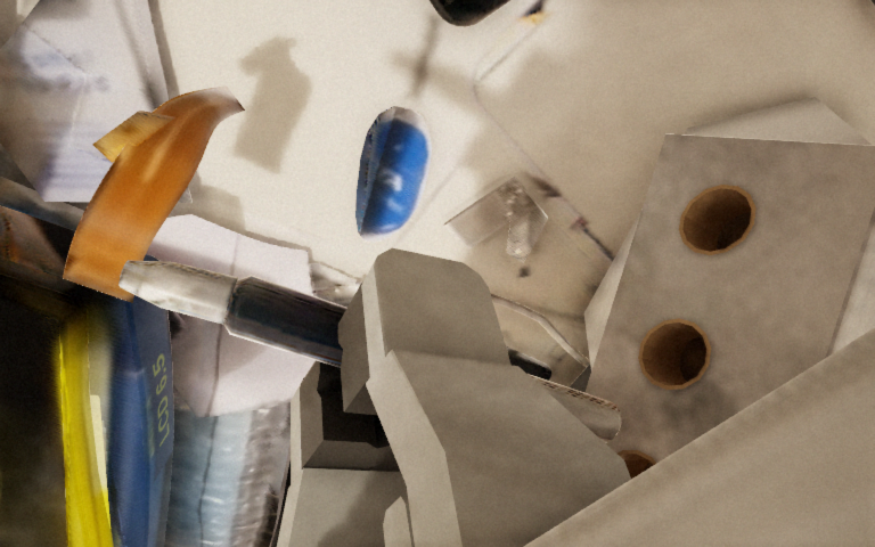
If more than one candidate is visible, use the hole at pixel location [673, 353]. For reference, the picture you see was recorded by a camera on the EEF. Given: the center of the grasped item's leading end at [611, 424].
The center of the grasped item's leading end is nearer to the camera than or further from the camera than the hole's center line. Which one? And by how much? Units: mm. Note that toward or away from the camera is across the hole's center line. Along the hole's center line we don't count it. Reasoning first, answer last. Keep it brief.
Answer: Leading end at [611, 424], hole at [673, 353]
Gap along the axis ≈ 14.3 mm
Pushed straight in, it lands at [648, 425]
Its miss has a component of 19.1 px further from the camera
Scale that way ≈ 4.97 px/mm
Offset = 19.1 / 4.97 = 3.8 mm
Answer: 3.8 mm further

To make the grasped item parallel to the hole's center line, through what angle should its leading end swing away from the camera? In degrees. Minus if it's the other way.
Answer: 24

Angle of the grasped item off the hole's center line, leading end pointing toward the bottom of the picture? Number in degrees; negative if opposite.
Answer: 10

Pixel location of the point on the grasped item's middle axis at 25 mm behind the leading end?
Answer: [489, 386]

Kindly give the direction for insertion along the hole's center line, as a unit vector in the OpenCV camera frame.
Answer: [0.71, 0.19, 0.68]
